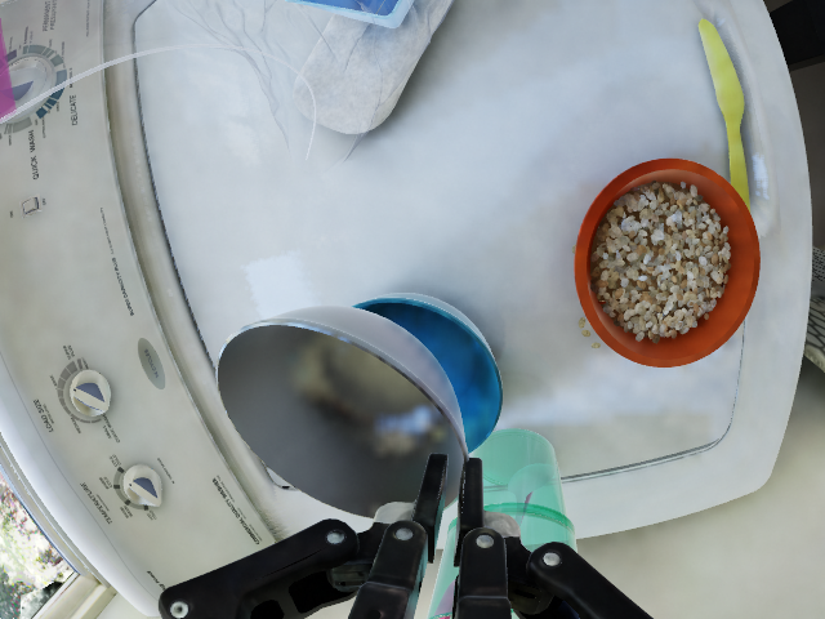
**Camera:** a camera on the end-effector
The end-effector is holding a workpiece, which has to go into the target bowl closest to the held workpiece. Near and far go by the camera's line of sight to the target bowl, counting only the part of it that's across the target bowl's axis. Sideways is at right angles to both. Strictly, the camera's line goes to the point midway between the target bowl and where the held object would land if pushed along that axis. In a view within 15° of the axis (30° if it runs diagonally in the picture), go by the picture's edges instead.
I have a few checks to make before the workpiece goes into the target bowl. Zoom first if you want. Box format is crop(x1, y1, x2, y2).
crop(210, 160, 580, 530)
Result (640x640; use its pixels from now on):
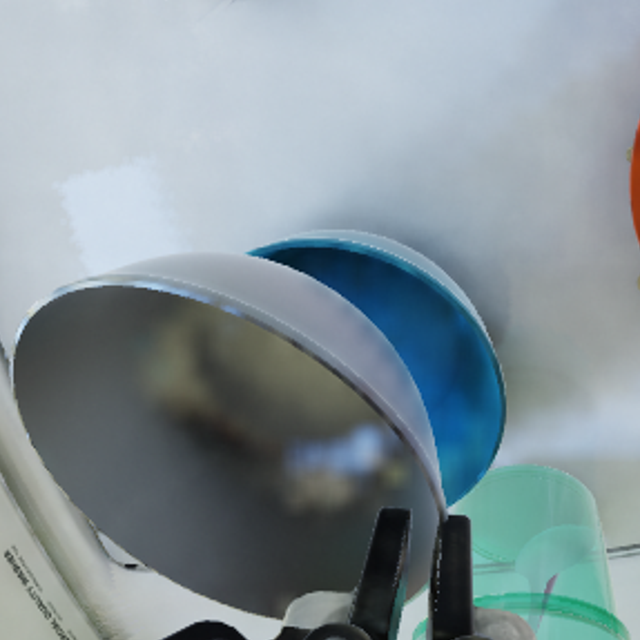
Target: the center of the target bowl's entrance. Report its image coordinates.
(332, 402)
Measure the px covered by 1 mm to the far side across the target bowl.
2.5
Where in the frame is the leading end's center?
(276, 369)
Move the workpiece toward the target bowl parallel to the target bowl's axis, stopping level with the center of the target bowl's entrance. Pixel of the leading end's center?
(287, 353)
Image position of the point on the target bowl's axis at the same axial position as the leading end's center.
(323, 421)
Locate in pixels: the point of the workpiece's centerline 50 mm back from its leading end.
(201, 486)
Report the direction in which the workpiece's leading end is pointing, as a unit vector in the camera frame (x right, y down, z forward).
[0.28, -0.45, 0.85]
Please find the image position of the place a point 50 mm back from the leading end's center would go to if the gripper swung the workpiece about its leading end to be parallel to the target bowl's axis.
(210, 468)
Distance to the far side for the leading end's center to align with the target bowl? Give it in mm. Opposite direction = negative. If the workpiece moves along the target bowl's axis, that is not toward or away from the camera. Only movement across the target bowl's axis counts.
+8.2
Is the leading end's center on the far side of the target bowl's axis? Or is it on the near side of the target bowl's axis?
near side
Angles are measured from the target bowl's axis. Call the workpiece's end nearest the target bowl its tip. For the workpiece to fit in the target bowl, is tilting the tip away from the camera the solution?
Yes
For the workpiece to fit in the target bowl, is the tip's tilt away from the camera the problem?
No
